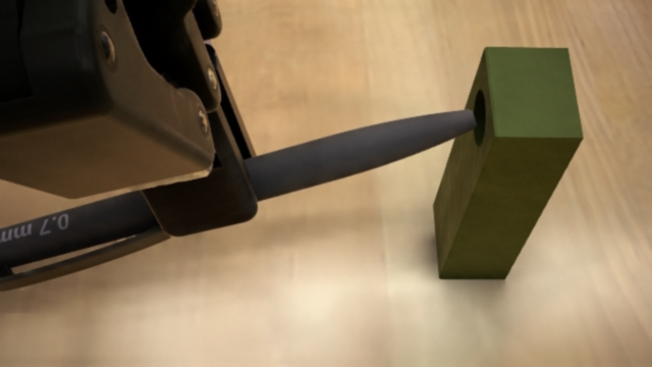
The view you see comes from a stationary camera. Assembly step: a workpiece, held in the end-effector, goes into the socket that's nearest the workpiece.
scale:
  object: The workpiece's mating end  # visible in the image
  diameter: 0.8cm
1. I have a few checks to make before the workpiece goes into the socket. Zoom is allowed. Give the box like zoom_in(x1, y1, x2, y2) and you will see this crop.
zoom_in(350, 10, 530, 190)
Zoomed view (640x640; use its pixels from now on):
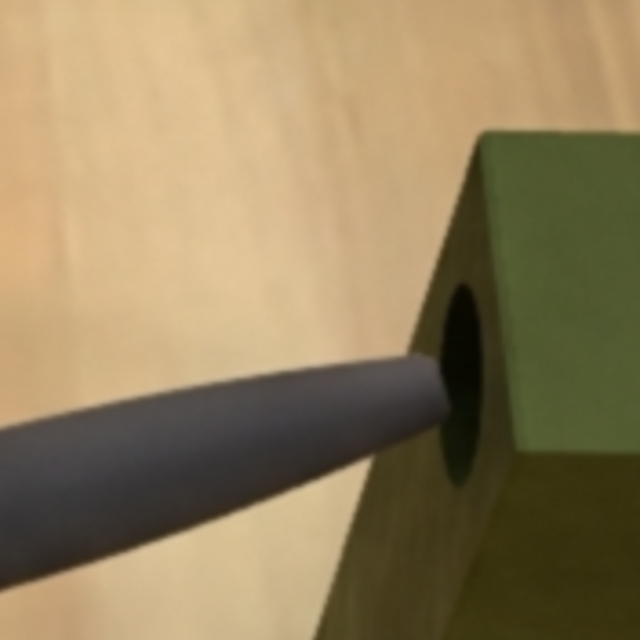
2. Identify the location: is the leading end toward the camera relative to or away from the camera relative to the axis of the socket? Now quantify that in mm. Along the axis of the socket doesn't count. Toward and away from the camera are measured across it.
toward, 7.9 mm
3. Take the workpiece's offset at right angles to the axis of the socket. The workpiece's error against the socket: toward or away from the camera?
Toward
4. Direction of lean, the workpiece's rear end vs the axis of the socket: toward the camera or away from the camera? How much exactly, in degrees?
away, 10.8°
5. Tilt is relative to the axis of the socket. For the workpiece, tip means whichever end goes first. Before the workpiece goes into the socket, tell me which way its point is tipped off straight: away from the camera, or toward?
Toward
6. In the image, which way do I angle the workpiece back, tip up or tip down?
Tip down
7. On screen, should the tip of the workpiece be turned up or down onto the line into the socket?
down
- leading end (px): [444, 385]
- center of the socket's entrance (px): [460, 385]
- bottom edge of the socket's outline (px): [457, 489]
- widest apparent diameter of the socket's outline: 207 px
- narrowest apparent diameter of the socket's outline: 44 px
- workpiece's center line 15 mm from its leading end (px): [208, 453]
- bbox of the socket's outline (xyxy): [438, 282, 482, 488]
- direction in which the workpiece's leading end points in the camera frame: [0.95, -0.27, -0.15]
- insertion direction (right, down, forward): [1.00, 0.01, 0.05]
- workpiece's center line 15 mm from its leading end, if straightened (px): [201, 382]
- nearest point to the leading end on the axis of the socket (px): [418, 385]
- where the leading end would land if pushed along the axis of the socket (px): [487, 386]
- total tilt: 20.1°
